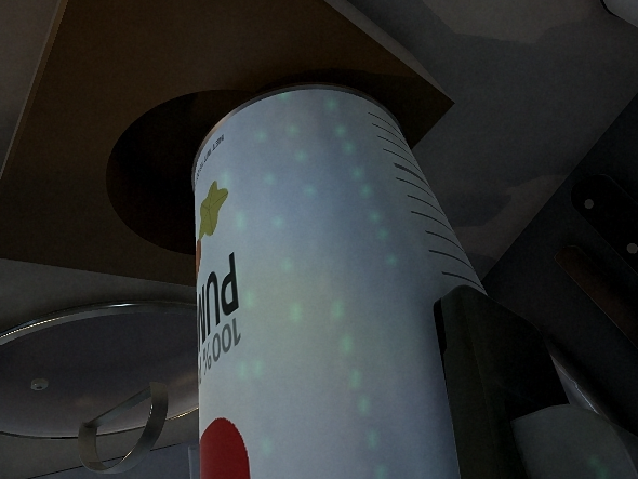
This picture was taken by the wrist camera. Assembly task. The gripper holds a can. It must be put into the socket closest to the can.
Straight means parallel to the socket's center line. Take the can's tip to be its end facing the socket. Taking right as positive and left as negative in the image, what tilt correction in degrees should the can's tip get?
-5°
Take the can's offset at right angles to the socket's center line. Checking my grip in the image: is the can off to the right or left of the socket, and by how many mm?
Right, 26.8 mm
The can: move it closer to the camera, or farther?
Farther
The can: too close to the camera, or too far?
Too close
